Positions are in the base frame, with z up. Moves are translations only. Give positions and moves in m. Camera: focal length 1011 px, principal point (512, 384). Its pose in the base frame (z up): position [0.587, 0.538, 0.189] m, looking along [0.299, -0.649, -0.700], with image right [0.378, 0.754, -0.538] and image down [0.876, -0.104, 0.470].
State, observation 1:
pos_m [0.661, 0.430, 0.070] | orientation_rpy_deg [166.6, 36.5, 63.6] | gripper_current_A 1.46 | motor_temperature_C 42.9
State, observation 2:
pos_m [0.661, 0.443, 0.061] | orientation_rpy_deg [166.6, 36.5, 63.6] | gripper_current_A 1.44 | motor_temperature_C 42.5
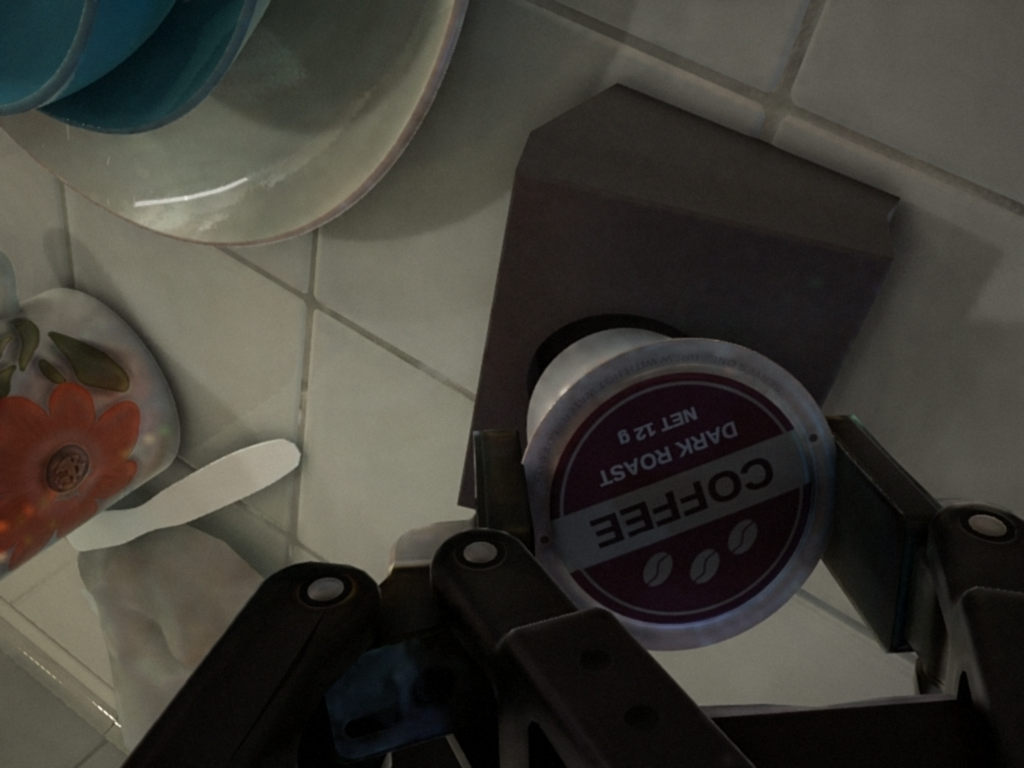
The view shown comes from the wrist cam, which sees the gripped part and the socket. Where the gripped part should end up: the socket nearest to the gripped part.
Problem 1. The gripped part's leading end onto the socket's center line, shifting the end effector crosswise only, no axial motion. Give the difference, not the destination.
[0.001, -0.001, 0.000]
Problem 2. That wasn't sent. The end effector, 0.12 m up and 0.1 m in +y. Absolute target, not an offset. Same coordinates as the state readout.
[0.661, 0.543, 0.181]
